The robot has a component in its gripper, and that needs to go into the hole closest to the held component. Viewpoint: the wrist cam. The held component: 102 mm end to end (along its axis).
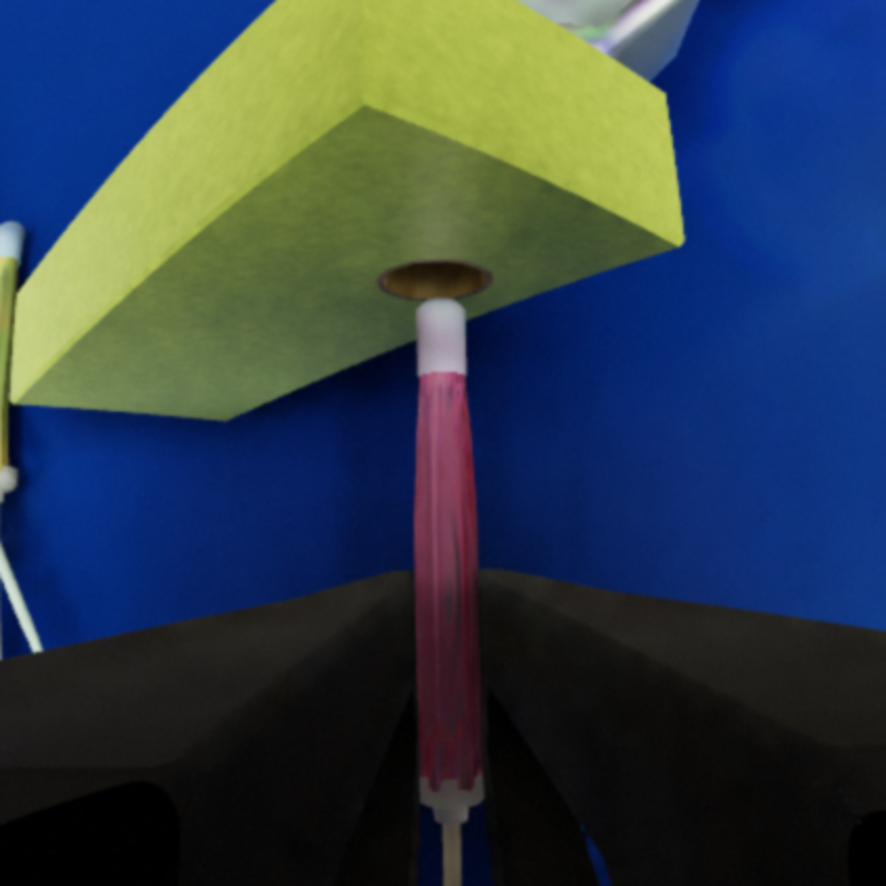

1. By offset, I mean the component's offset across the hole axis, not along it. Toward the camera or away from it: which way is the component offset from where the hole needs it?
Away

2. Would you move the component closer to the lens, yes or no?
Yes

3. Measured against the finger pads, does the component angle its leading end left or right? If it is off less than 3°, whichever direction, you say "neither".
neither

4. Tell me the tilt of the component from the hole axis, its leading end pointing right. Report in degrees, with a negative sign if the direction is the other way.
0.4

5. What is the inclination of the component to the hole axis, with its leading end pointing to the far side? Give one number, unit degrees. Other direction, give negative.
-5.3

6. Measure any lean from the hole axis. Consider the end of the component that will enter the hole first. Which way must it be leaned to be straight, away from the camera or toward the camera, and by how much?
Away from the camera, 5.3°

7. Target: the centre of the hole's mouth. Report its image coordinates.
(435, 281)

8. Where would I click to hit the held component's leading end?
(440, 300)

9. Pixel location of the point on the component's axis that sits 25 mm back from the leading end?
(445, 535)

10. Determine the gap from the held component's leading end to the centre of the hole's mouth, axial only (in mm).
1.6

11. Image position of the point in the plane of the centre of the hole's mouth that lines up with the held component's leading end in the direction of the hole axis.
(440, 286)
